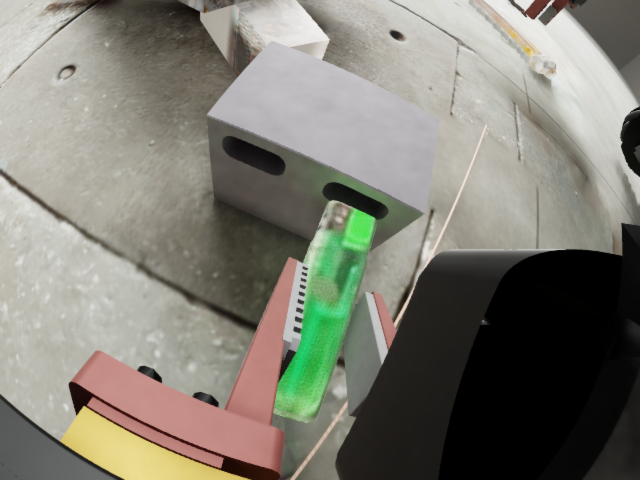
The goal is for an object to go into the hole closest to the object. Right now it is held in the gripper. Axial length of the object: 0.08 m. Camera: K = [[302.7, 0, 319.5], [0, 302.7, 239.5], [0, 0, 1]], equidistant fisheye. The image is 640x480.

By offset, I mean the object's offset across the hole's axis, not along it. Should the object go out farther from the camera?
No
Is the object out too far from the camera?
Yes
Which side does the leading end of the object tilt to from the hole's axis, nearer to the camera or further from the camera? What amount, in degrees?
0°
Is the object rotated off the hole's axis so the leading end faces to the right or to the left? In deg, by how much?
Left, 1°
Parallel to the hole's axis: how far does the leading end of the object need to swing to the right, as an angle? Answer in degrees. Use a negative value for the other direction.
1
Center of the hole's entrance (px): (355, 202)
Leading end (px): (351, 214)
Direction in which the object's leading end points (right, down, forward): [0.32, -0.87, 0.38]
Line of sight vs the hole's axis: 58°
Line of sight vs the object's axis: 61°
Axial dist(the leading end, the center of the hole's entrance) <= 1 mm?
Yes
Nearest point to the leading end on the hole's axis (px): (355, 202)
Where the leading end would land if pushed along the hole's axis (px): (352, 213)
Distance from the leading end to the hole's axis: 9 mm
